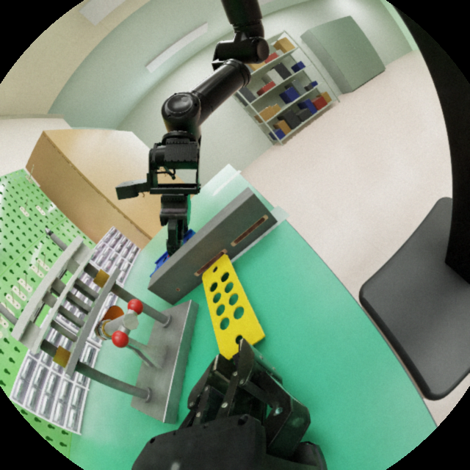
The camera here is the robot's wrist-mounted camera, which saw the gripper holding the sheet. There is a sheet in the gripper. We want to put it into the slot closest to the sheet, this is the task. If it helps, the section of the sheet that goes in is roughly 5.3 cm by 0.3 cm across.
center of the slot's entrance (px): (210, 263)
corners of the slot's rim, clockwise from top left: (196, 272), (222, 251), (224, 253), (199, 274)
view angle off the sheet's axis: 36°
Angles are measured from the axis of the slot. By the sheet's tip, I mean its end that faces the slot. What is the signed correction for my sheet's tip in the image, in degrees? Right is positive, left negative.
7°
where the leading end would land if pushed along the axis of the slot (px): (213, 260)
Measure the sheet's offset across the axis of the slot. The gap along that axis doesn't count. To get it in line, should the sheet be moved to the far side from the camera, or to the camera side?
To the far side from the camera, 4.7 mm.
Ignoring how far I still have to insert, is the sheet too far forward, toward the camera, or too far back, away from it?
It's too far forward.
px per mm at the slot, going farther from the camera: 0.5
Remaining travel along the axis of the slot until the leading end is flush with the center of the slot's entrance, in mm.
Hard to tell at this size: about 0 to 30 mm. A closer look would help.
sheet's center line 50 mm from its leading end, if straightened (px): (215, 287)
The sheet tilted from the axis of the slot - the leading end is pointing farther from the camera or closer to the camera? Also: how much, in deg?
farther, 1°
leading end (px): (213, 264)
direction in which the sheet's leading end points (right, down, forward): [-0.27, -0.43, 0.86]
